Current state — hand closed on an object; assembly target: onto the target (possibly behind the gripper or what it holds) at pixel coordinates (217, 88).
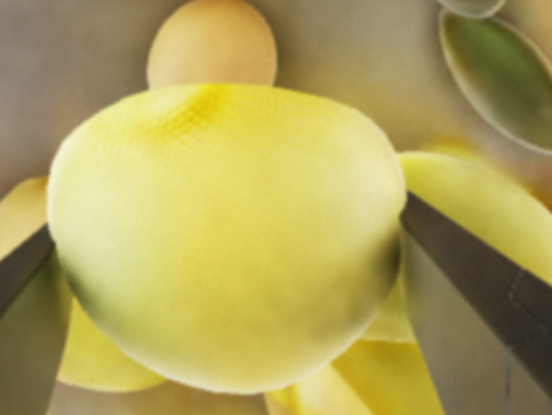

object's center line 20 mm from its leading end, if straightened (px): [236, 264]
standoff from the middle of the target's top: 32.8 mm
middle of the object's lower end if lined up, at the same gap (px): [231, 161]

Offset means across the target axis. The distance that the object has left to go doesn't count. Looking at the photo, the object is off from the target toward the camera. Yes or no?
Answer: No

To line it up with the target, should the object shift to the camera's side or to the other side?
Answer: the camera's side
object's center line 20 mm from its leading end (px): [229, 297]
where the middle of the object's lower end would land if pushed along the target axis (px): [211, 118]

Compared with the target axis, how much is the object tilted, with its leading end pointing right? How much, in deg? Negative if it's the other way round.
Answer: 6

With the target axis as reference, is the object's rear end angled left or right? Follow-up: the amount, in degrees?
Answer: 6 degrees left

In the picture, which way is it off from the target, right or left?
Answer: left

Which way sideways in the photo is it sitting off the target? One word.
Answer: left
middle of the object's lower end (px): [225, 197]

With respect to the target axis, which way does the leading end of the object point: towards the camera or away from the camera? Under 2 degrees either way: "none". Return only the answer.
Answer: towards

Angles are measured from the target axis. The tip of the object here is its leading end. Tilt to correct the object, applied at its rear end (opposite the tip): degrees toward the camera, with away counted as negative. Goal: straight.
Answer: 19°
